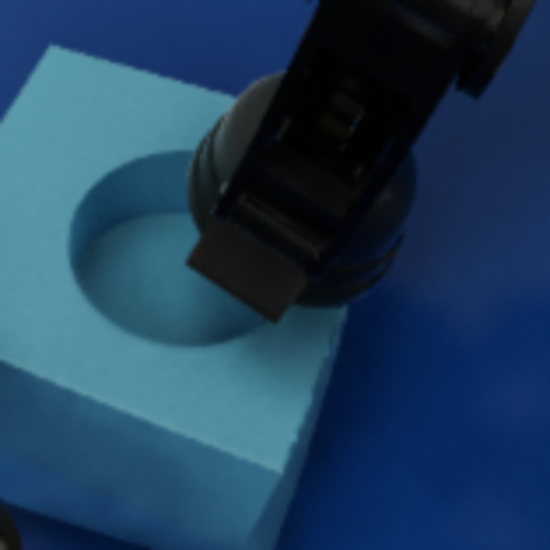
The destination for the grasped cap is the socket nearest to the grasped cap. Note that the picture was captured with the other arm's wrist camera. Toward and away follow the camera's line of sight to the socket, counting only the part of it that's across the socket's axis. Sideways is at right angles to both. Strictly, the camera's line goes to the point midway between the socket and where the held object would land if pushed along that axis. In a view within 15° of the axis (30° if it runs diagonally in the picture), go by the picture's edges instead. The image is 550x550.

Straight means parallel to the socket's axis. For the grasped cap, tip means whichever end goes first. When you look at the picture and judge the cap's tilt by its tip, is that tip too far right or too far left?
The tip is too far left.
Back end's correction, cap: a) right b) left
b
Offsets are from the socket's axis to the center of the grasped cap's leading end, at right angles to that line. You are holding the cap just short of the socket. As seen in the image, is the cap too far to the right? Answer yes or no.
Yes
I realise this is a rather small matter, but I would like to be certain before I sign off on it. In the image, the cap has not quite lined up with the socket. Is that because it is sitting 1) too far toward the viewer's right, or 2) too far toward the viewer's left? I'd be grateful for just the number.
1
